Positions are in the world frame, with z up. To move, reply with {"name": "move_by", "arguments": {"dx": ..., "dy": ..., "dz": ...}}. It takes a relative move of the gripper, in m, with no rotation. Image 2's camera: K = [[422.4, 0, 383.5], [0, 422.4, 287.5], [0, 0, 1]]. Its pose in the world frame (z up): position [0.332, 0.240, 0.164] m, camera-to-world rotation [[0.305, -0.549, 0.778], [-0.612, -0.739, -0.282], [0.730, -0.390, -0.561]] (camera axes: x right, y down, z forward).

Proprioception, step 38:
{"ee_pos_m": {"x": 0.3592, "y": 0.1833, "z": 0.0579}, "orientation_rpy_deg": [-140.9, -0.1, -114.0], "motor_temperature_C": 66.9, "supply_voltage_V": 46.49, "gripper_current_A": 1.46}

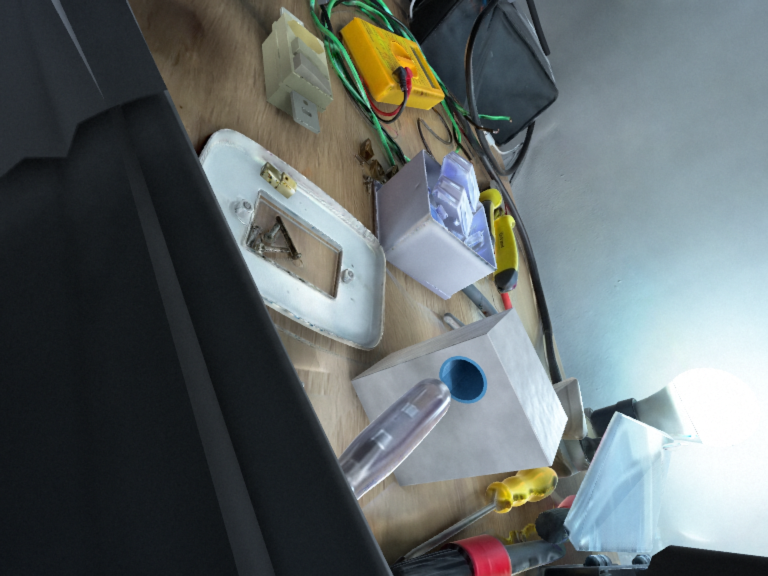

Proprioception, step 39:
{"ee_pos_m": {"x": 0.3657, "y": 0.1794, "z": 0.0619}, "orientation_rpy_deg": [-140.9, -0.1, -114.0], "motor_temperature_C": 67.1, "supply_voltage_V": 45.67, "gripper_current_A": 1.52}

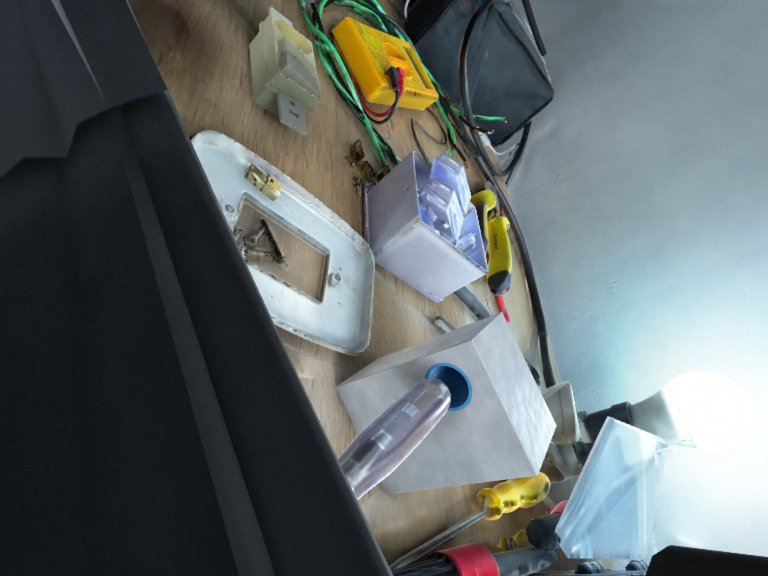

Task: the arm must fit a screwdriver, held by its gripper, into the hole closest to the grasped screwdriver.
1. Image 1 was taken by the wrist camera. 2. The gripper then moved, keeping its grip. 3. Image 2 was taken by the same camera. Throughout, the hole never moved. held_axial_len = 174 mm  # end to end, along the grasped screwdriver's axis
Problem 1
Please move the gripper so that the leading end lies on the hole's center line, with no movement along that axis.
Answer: {"name": "move_by", "arguments": {"dx": 0.0000, "dy": -0.0001, "dz": 0.0043}}
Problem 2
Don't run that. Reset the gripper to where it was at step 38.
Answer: {"name": "move_by", "arguments": {"dx": -0.0065, "dy": 0.0039, "dz": -0.0040}}
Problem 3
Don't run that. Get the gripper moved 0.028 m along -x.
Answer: {"name": "move_by", "arguments": {"dx": -0.0280, "dy": 0.0000, "dz": 0.0000}}
